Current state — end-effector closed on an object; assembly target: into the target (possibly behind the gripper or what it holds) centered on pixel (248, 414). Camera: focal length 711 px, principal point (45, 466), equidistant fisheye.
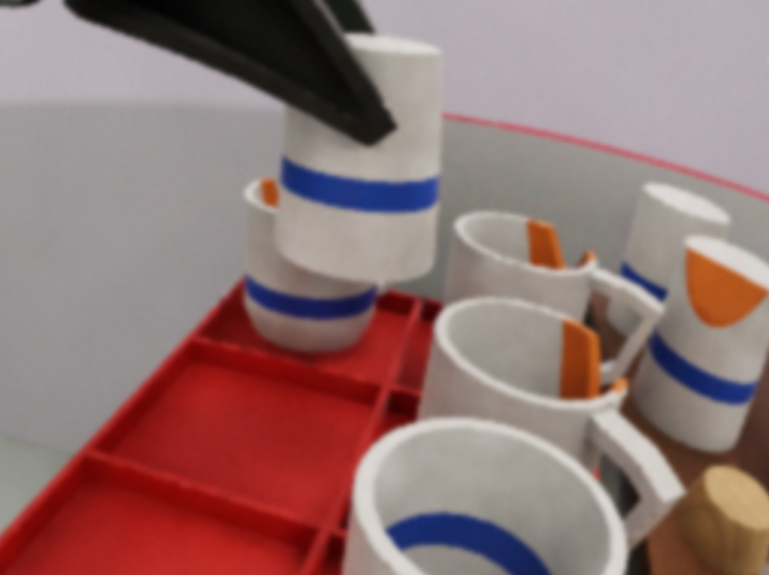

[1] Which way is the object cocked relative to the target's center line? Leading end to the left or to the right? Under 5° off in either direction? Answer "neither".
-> neither
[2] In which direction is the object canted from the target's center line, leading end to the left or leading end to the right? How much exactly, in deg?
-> 1° left
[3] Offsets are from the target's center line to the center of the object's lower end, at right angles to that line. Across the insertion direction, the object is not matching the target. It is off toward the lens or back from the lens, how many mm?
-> Back from the lens, 27.2 mm.
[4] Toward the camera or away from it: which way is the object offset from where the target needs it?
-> Away
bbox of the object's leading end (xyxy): [274, 219, 433, 282]
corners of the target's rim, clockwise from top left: (191, 339), (383, 385), (323, 522), (90, 449)
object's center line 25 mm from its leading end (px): (360, 173)
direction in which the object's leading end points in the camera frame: [0.12, 0.77, 0.63]
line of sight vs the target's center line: 55°
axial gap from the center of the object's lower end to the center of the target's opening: 50.1 mm
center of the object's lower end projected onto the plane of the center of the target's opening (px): (340, 380)
